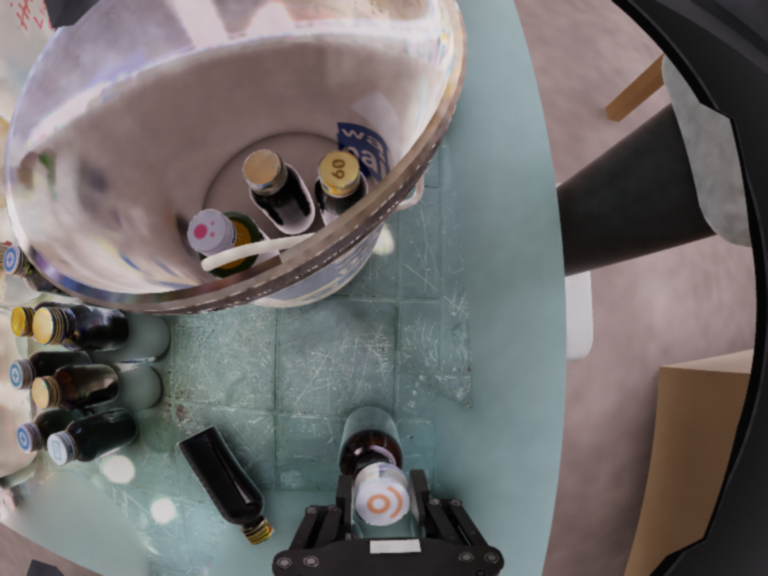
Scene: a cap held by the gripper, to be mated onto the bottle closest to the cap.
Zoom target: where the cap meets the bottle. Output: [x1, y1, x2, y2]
[330, 420, 430, 520]
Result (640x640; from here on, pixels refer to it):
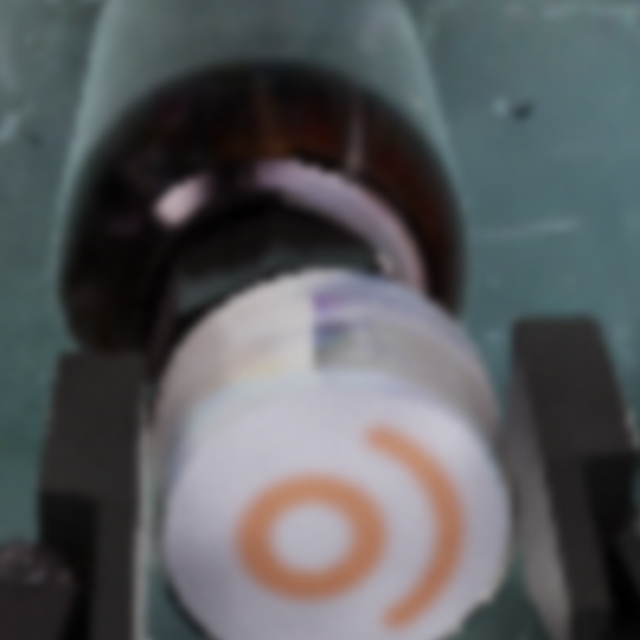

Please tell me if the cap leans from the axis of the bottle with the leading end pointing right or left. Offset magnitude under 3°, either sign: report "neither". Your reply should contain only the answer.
neither

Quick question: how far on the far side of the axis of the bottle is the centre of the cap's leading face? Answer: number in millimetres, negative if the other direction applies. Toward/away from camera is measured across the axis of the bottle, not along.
-2

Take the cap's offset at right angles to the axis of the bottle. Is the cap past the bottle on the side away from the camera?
No

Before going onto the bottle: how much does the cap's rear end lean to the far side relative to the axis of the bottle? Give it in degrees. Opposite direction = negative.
0

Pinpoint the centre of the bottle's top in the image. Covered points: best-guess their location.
[288, 396]

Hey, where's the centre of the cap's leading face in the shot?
[321, 430]

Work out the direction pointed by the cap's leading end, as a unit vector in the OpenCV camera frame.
[-0.06, 0.11, 0.99]

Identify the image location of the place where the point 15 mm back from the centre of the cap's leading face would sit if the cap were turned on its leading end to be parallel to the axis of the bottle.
[331, 503]

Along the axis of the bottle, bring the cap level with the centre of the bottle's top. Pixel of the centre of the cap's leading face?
[315, 376]
